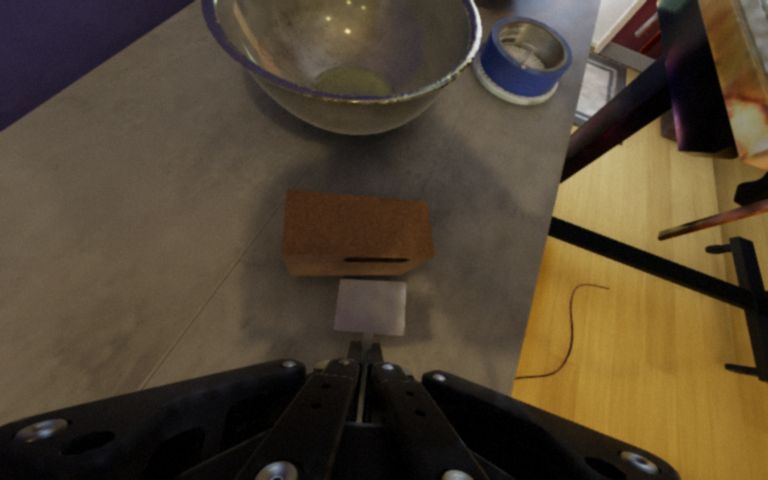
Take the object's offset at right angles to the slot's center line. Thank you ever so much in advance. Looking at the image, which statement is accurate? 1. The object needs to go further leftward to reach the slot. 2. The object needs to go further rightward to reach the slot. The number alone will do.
2

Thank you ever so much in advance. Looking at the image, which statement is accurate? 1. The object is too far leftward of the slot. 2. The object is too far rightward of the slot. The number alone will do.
1

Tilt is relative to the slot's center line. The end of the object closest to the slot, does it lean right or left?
It leans right.
